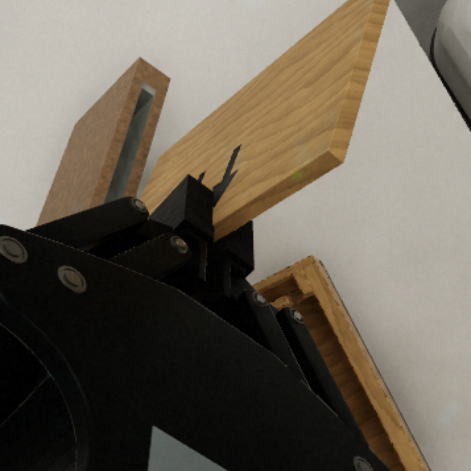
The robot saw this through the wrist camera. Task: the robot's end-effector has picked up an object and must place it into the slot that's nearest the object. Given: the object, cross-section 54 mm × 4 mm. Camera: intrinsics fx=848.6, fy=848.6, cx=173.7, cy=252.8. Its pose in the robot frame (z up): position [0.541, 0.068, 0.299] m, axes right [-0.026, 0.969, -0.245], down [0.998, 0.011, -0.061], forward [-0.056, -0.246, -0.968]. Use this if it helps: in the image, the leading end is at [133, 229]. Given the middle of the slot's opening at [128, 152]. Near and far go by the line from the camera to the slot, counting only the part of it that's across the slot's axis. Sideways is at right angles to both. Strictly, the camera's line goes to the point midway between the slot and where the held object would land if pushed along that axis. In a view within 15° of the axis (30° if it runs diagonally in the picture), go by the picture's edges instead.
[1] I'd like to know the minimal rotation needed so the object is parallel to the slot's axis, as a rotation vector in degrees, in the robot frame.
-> [-4, -4, 2]
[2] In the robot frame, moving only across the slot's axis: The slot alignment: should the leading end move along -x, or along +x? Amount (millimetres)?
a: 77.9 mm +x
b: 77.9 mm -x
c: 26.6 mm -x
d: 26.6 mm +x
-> c
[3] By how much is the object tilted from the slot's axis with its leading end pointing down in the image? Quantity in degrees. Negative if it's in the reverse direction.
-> -1
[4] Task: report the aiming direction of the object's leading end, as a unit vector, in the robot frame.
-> [0.31, -0.70, -0.64]
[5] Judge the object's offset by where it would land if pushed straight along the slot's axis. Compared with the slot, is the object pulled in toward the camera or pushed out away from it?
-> Pulled in
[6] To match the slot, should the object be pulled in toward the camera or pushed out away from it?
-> Pushed out
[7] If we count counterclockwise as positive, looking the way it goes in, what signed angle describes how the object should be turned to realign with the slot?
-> 5°
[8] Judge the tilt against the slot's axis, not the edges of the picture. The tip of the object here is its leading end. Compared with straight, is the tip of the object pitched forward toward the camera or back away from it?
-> The tip is pitched back away from the camera.
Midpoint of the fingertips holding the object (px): [196, 216]
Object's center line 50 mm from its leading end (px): [242, 149]
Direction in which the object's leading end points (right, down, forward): [-0.53, 0.34, 0.77]
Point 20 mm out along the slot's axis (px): [167, 117]
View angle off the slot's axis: 47°
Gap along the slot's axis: 5.7 mm
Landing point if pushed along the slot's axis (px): [122, 237]
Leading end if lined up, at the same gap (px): [139, 142]
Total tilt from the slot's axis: 6°
